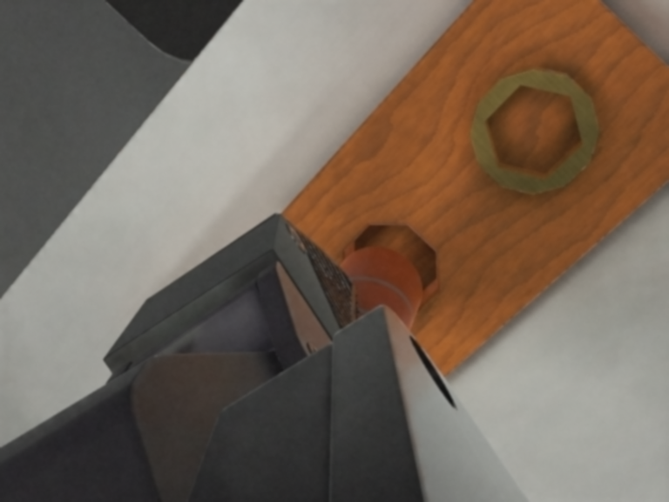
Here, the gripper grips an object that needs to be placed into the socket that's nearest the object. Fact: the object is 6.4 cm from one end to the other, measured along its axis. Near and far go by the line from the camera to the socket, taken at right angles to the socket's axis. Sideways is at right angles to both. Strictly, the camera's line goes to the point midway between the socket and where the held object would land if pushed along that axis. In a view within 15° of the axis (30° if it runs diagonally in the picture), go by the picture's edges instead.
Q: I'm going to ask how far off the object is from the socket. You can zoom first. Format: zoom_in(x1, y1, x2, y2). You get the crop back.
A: zoom_in(330, 190, 510, 370)
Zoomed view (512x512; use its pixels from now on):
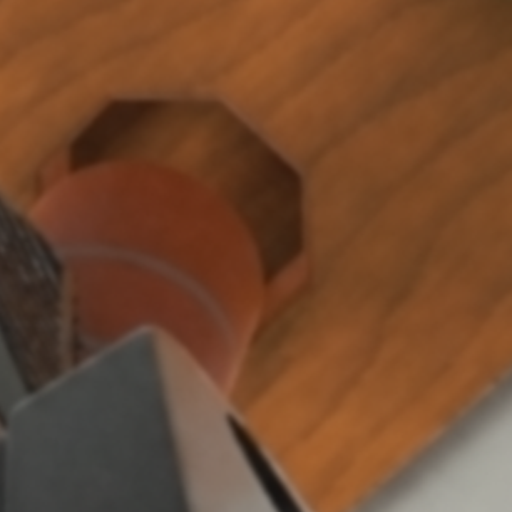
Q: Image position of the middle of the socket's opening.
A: [169, 227]
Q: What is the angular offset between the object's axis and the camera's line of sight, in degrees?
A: 26.8°
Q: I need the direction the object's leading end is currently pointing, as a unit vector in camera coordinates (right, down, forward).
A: [0.26, -0.36, 0.90]
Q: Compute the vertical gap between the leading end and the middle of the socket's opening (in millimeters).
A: 5.5 mm
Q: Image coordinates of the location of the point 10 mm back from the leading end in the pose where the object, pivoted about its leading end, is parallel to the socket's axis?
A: [121, 310]
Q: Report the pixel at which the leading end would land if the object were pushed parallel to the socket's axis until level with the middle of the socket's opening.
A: [150, 255]
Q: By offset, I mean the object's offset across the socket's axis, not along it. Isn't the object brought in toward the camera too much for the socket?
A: No
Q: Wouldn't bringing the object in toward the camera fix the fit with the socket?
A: Yes
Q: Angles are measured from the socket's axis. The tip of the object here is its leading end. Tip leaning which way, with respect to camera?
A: Toward the camera.
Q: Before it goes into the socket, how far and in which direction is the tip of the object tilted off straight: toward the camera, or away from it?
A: 4.6° toward the camera
